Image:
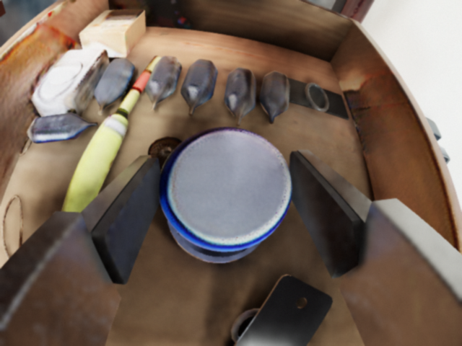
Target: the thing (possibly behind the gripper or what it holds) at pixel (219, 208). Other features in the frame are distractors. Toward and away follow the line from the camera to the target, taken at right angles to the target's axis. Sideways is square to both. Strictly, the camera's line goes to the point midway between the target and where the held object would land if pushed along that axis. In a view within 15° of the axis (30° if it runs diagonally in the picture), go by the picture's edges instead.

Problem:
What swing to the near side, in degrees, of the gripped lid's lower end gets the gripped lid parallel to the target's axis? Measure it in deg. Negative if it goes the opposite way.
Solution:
3.7

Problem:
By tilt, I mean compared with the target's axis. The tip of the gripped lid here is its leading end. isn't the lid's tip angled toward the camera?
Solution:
no

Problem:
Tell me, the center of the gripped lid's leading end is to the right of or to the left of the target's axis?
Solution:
left

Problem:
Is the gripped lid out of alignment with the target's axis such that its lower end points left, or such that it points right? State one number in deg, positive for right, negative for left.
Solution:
9.7

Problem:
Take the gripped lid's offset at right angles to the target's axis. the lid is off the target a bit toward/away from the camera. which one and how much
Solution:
away, 2.4 mm

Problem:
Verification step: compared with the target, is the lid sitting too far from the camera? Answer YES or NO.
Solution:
YES

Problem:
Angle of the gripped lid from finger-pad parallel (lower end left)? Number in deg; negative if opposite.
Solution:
-0.2

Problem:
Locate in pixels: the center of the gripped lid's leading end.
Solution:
(225, 186)

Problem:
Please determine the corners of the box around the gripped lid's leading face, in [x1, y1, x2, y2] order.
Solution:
[162, 135, 289, 251]

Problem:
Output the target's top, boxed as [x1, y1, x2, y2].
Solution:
[165, 162, 270, 262]

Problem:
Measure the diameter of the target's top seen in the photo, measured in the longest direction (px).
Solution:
106

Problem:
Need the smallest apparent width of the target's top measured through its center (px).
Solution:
99

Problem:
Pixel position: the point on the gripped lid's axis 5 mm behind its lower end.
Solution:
(225, 180)

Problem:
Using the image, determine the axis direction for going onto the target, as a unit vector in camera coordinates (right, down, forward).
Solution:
[-0.19, 0.46, 0.87]

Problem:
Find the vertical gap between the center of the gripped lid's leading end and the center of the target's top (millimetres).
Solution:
16.3

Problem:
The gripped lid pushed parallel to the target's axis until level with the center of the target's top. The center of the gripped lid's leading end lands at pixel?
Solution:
(219, 202)
